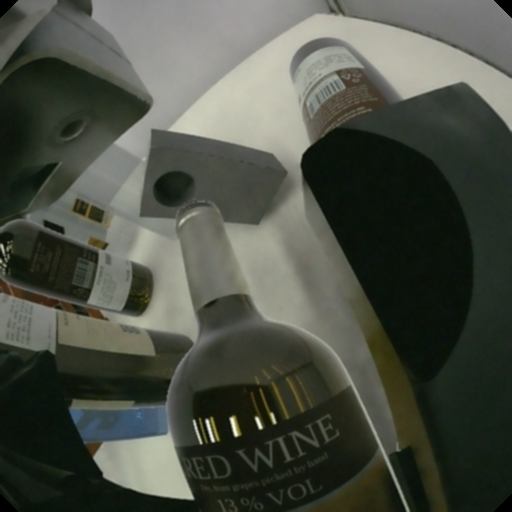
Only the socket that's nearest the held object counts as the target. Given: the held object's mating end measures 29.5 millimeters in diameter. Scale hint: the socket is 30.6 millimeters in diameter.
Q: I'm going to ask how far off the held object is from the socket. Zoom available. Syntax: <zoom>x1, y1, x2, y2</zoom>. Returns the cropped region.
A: <zoom>0, 90, 290, 380</zoom>
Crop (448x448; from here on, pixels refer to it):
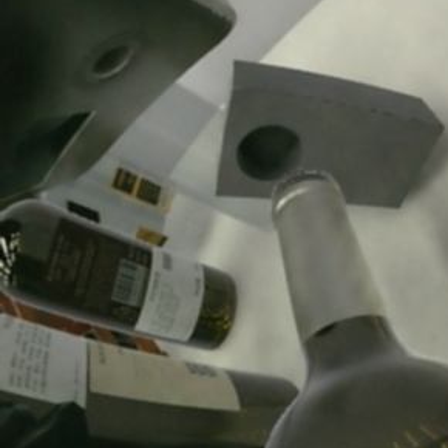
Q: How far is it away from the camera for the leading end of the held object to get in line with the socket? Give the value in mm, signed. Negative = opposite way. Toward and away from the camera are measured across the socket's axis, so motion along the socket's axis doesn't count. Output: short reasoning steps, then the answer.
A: Leading end at [303, 193], socket at [269, 154]
Gap along the axis ≈ 25.3 mm
Pushed straight in, it lands at [295, 157]
Its miss has a component of 9.1 px farther from the camera
Scale that way ≈ 1.77 px/mm
Offset = 9.1 / 1.77 = 5.1 mm
Answer: -5.1
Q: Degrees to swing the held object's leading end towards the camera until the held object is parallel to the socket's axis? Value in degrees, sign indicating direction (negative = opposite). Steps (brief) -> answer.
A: If it were straight, the held object would be seen about 42° from end-on
It's seen about 42° from end-on
Its rear end leans 42 - 42 = 0°
Answer: 0
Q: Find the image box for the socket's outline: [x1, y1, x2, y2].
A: [236, 125, 302, 180]
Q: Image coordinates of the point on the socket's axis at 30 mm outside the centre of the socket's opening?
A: [276, 197]
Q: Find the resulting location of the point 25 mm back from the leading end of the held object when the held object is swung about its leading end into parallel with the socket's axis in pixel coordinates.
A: [315, 237]
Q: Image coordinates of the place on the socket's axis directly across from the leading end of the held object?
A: [275, 189]
